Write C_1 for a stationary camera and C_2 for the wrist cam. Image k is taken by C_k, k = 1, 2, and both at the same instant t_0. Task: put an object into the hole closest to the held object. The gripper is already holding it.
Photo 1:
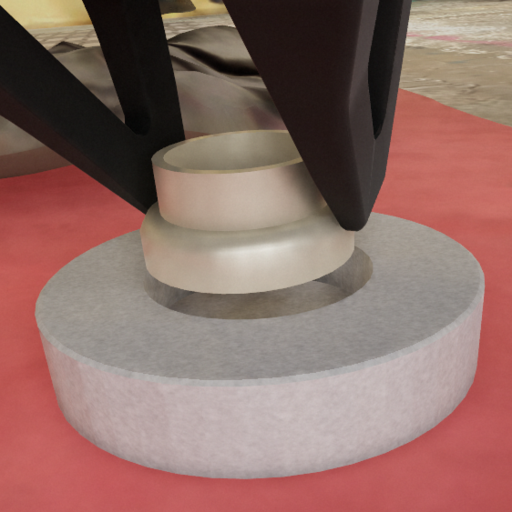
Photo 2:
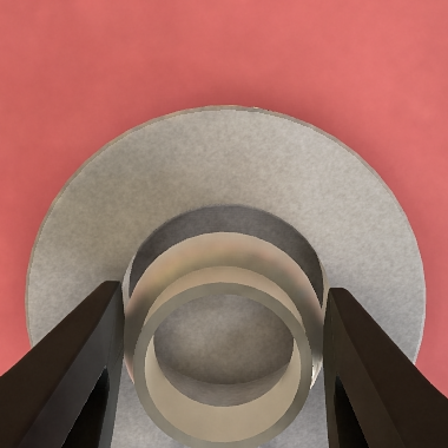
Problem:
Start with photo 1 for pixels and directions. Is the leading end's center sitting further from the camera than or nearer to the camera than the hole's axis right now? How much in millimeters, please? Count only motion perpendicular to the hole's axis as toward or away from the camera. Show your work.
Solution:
Photo 1: leading end at [249, 249], hole at [257, 269]
Photo 2: leading end at [224, 326], hole at [225, 308]
Let g be the gap along the axis, d the offset away from photo 1's camera, and s the offset to the right in photo 1
s ≈ -1.2 mm
In photo 1 it looks 3.7 mm out along the axis: 0.93 g + 0.37 d = 3.7
In photo 2 it looks 3.6 mm out along the axis: 0.33 g - 0.83 d - 0.44 s = 3.6
Solving: g = 4.7 mm, d = -1.8 mm
=> Nearer, 1.8 mm
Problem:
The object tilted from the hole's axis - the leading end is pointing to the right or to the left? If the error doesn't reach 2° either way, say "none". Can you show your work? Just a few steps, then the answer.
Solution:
Leading end at [249, 249]
10 mm back along its center line: [244, 195]
If it were straight, that would be at [245, 195]
The difference has a component of 0.6 px to the left
At about 5.7 px/mm, that's 0.6 / 5.7 = 0.1 mm
Its tail end leans asin(0.1 / 10) = 1° that way, so its leading end points to the right
=> none
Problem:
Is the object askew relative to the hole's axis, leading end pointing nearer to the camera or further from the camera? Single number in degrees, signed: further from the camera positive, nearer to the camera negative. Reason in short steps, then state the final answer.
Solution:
Leading end at [249, 249]
10 mm back along its center line: [244, 195]
If it were straight, that would be at [245, 195]
The difference has a component of 0.3 px nearer to the camera
At about 1.55 px/mm, that's 0.3 / 1.55 = 0.2 mm
Its tail end leans asin(0.2 / 10) = 1° that way, so its leading end points further from the camera
=> +1
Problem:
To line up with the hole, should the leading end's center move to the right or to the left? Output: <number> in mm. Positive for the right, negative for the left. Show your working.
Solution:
Leading end at [249, 249], hole at [257, 269]
Gap along the axis ≈ 4.7 mm
Pushed straight in, it lands at [251, 273]
Its miss has a component of 6.6 px to the left
Scale that way ≈ 5.34 px/mm
Offset = 6.6 / 5.34 = 1.2 mm
=> +1.2
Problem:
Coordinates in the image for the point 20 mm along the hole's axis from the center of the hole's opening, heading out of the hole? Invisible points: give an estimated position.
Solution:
[249, 162]
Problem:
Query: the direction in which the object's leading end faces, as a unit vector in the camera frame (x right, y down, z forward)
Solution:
[0.08, 0.87, 0.50]
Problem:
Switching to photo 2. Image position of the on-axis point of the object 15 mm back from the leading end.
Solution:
[223, 361]
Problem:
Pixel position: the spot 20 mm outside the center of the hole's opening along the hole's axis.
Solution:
[224, 347]
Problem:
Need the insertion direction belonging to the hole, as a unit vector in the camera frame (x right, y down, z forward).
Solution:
[-0.01, -0.11, 0.99]
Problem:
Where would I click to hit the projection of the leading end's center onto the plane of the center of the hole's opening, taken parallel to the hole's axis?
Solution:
[224, 318]
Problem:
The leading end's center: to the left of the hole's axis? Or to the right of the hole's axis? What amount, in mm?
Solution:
Left, 0.2 mm
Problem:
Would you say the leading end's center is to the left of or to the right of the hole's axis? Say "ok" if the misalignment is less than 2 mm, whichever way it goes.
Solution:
ok
